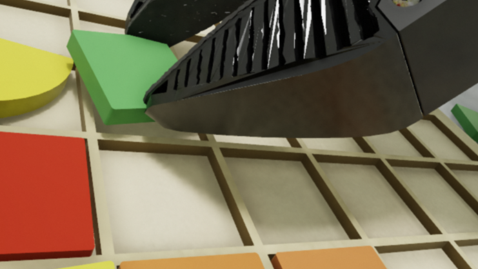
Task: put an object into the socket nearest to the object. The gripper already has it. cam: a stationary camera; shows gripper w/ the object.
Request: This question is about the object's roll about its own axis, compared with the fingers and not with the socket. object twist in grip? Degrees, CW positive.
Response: -15°
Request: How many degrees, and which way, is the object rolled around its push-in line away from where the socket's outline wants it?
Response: 17° counterclockwise.
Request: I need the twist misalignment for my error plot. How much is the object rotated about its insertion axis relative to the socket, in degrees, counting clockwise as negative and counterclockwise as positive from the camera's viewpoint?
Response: 17°
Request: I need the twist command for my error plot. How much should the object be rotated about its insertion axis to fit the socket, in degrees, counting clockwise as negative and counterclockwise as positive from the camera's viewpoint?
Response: -17°
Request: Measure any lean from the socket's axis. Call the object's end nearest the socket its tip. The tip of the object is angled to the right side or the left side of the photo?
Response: It is angled to the left side.
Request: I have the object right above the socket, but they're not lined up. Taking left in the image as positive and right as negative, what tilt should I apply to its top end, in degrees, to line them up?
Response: 7°
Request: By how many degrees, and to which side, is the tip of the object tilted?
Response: 7° to the left
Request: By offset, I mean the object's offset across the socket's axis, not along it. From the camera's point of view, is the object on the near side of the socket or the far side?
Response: The near side.
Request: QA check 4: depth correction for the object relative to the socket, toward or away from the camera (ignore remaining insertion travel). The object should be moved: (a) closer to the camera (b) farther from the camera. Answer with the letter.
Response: b
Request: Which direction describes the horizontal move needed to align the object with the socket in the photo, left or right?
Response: Right
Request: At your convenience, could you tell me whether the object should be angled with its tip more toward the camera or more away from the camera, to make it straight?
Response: Toward
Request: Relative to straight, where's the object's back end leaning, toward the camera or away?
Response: It's leaning toward the camera.
